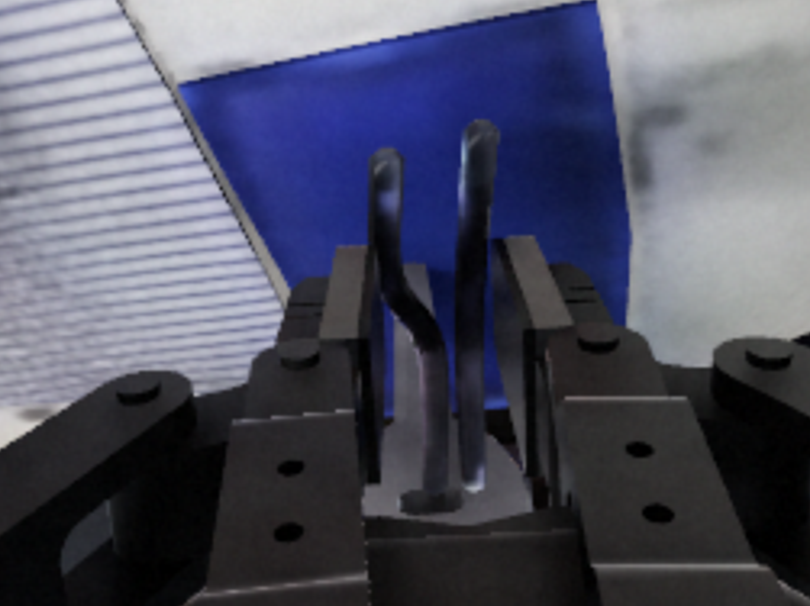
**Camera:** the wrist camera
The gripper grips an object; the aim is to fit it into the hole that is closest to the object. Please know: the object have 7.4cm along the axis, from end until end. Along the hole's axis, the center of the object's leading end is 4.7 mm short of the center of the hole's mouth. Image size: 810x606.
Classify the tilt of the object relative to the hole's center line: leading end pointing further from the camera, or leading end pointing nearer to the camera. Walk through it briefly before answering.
If it were straight, the object would be seen about 26° from end-on
It's seen about 46° from end-on
Its tail end leans 46 - 26 = 20° further from the camera, so its leading end points nearer to the camera
Answer: nearer
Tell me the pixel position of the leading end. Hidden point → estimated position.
(454, 490)
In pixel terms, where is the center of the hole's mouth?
(431, 501)
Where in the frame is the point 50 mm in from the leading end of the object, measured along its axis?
(454, 259)
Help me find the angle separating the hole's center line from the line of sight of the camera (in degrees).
25 degrees
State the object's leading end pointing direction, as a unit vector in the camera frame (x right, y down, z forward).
[0.03, 0.90, 0.45]
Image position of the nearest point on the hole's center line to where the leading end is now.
(431, 490)
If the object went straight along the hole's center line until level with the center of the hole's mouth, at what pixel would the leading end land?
(453, 501)
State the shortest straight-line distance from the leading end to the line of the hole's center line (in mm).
4.3 mm
